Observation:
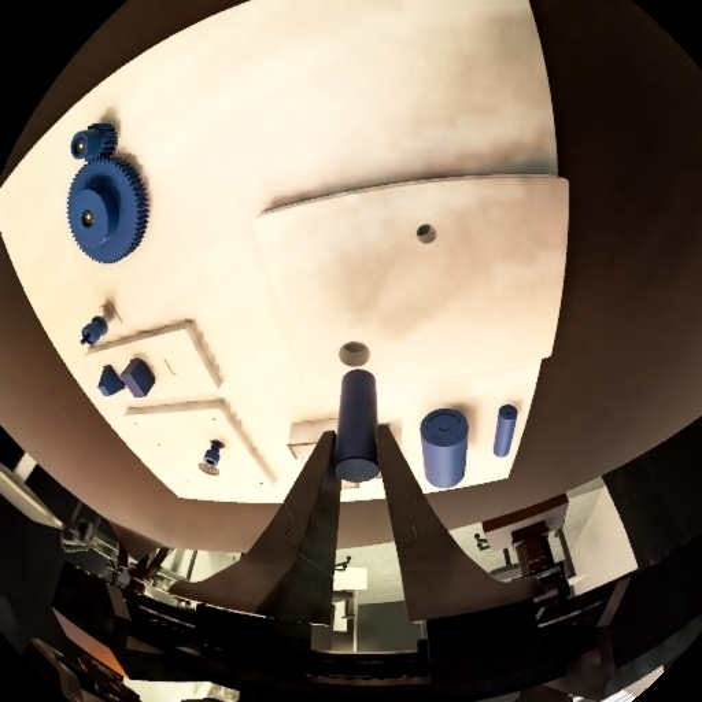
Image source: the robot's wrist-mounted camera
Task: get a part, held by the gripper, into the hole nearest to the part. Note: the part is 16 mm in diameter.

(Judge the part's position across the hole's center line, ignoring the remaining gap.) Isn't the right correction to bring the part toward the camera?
No

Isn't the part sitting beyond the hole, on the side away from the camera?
No

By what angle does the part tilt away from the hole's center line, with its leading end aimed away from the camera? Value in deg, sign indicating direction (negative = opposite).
+2

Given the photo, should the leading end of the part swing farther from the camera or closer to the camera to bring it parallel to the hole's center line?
Closer

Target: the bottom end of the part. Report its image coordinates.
[358, 382]

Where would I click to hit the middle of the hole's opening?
[354, 354]

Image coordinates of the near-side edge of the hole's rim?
[354, 341]

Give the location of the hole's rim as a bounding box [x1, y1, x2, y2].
[338, 341, 370, 367]

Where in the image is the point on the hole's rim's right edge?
[370, 354]

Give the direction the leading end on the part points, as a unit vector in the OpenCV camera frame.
[0.03, -0.55, 0.83]

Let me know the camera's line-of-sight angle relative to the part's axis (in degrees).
39°

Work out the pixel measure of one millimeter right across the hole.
1.9

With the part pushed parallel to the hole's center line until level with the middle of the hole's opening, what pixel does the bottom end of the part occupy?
[359, 349]

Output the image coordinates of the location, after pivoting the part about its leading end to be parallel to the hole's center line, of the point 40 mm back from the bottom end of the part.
[358, 453]
